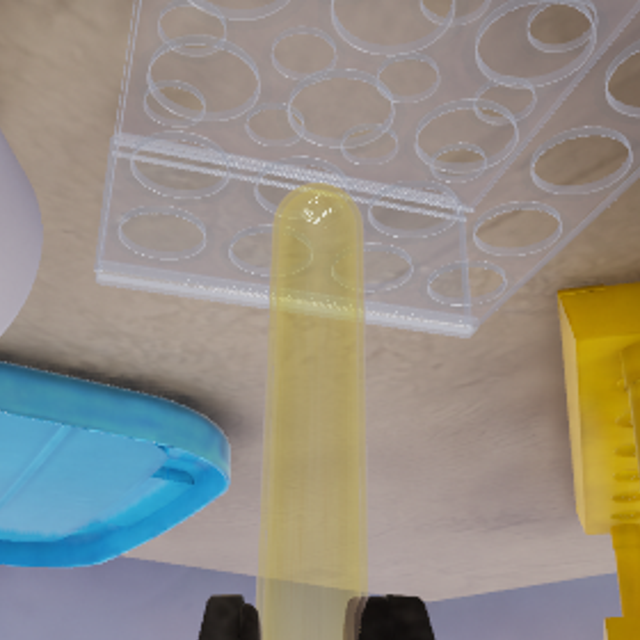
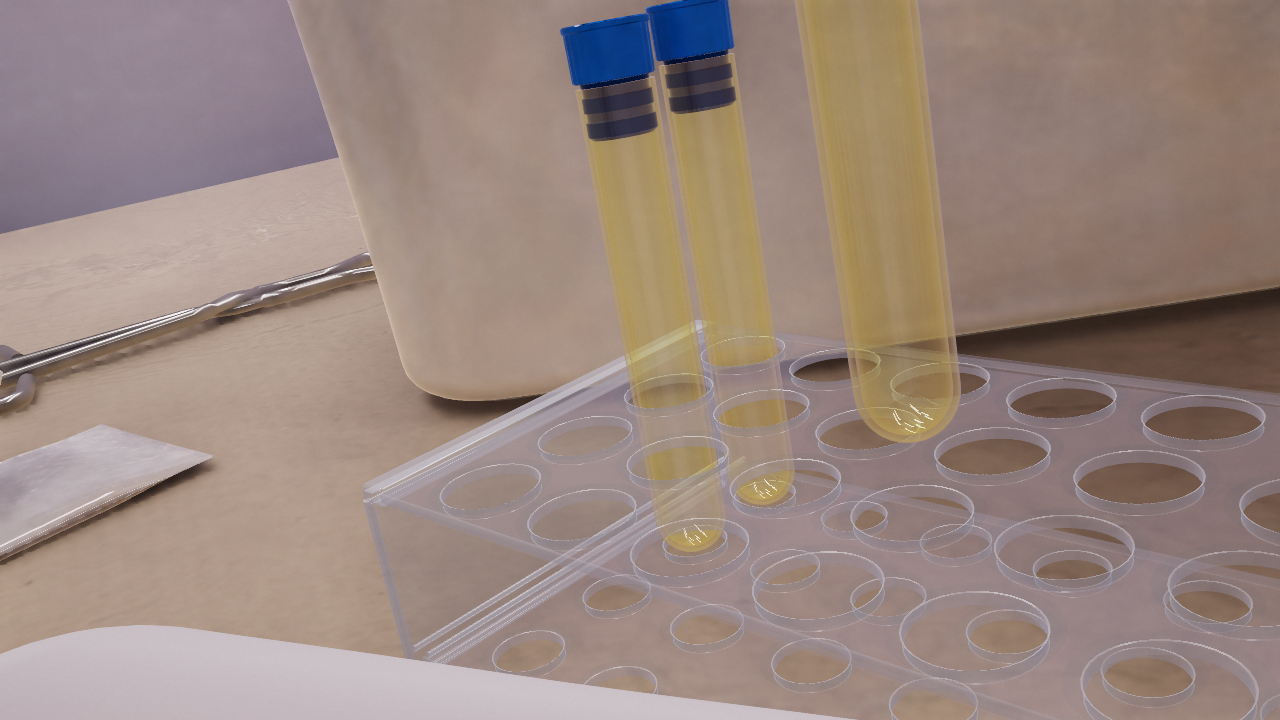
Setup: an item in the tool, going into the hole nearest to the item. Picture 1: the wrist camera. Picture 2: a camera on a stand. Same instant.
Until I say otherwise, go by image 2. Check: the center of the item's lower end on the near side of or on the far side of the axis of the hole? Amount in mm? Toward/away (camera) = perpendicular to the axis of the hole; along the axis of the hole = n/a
3.4 mm to the near side
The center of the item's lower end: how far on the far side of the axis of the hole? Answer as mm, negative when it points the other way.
-3.4
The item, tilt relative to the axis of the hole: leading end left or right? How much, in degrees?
1° right
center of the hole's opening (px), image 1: (340, 114)
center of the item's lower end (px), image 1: (318, 191)
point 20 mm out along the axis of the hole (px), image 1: (341, 245)
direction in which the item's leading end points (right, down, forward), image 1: [0.01, -0.91, 0.42]
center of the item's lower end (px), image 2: (912, 438)
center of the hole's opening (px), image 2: (911, 511)
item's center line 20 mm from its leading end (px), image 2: (890, 265)
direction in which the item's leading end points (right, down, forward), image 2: [0.19, 0.93, 0.32]
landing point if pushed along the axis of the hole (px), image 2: (922, 524)
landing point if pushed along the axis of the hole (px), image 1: (319, 124)
